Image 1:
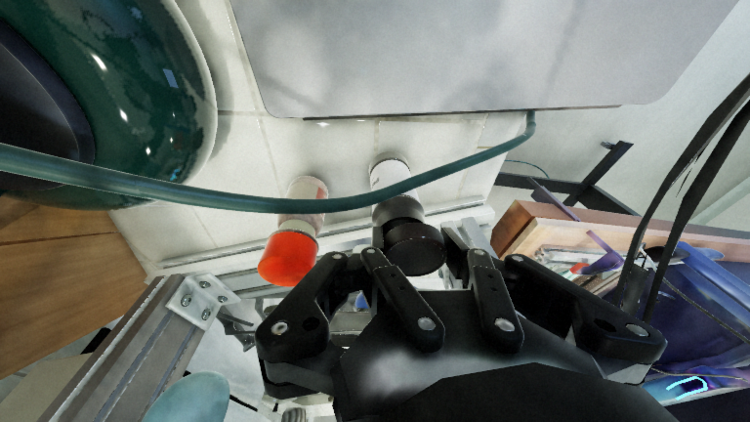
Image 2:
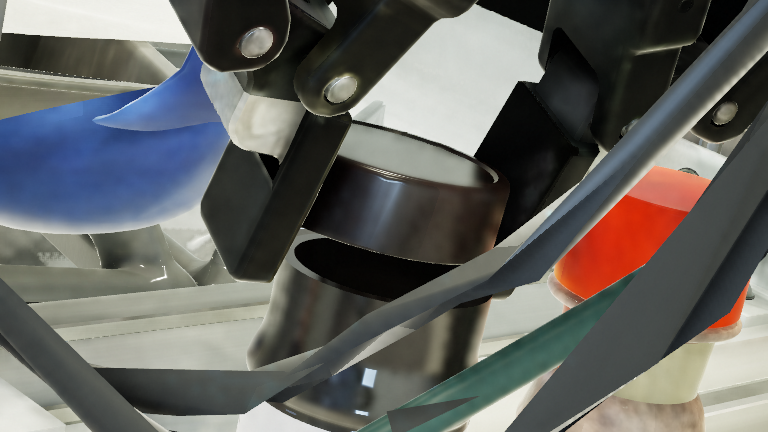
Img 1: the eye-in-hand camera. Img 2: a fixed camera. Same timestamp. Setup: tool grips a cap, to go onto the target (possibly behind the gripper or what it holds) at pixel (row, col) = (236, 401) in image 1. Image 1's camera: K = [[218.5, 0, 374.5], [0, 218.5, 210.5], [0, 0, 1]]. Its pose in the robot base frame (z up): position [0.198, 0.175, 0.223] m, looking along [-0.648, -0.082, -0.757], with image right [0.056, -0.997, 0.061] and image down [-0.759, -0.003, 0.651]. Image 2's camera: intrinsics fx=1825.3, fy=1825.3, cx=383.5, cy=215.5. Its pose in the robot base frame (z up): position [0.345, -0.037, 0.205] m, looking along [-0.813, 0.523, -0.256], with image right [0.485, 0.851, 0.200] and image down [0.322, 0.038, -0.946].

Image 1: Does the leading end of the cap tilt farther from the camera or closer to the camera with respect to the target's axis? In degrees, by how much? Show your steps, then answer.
Leading end at (412, 244)
10 mm back along its center line: (413, 255)
If it were straight, that would be at (415, 255)
The difference has a component of 0.2 px closer to the camera
At about 0.86 px/mm, that's 0.2 / 0.86 = 0.2 mm
Its rear end leans asin(0.2 / 10) = 1° that way, so its leading end points farther from the camera
So: Farther, 1°
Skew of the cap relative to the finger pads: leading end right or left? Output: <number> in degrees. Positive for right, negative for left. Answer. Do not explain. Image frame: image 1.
1
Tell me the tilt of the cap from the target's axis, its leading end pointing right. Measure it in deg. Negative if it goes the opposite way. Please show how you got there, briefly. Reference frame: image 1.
Leading end at (412, 244)
10 mm back along its center line: (413, 255)
If it were straight, that would be at (415, 255)
The difference has a component of 1.0 px left
At about 1.43 px/mm, that's 1.0 / 1.43 = 0.7 mm
Its rear end leans asin(0.7 / 10) = 4° that way, so its leading end points right
So: 4
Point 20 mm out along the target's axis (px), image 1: (406, 257)
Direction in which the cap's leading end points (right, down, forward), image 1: [0.02, -0.65, 0.76]
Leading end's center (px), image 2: (371, 221)
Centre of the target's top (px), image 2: (387, 268)
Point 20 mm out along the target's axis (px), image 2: (409, 165)
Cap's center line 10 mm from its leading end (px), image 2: (385, 169)
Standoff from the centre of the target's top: 9.4 mm
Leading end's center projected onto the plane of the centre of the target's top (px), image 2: (361, 270)
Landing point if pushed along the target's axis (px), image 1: (410, 234)
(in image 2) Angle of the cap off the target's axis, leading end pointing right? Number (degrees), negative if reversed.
-4
